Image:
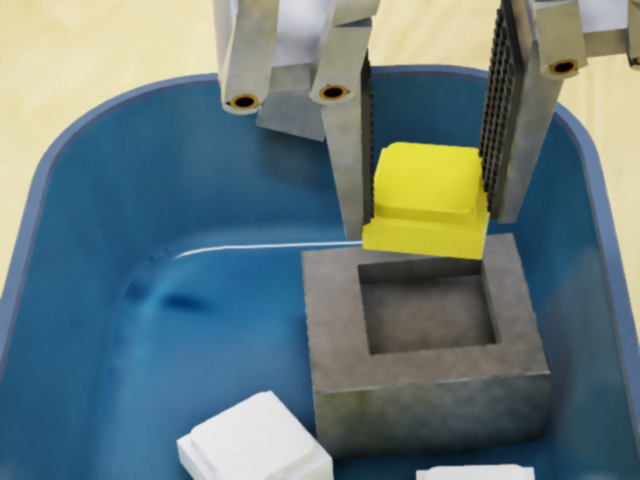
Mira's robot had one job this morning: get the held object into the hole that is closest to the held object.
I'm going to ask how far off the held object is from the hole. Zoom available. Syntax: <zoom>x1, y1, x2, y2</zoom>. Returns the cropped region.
<zoom>280, 120, 540, 380</zoom>
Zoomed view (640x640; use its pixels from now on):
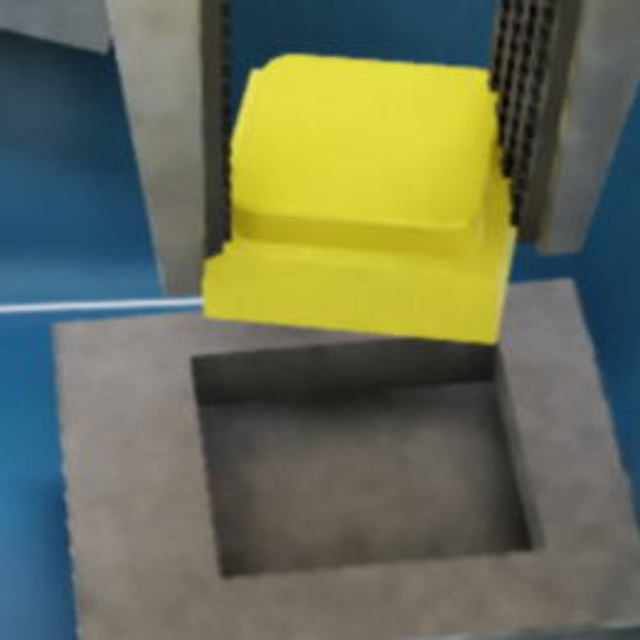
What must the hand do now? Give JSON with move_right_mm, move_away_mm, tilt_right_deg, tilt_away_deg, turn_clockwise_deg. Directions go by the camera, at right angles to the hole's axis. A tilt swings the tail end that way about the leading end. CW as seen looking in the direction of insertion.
{"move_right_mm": -1.0, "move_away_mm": -1.4, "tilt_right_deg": 1, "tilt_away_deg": 1, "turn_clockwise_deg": -16}
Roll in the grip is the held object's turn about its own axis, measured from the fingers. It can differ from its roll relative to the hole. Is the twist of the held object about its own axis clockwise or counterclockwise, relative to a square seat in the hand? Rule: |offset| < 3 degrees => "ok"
clockwise
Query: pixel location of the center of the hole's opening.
(362, 449)
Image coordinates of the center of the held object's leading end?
(370, 235)
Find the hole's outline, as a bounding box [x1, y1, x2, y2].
[189, 329, 547, 578]
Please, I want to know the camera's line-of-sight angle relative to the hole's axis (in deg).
45.7 degrees
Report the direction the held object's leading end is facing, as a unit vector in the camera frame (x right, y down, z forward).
[0.07, 0.74, 0.67]
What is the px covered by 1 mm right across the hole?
8.7
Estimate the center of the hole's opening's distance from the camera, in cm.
39.2 cm
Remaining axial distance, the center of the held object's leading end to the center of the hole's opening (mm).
31.2 mm
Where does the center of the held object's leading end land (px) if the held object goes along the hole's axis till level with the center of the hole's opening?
(371, 440)
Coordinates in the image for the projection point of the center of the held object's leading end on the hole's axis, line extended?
(361, 244)
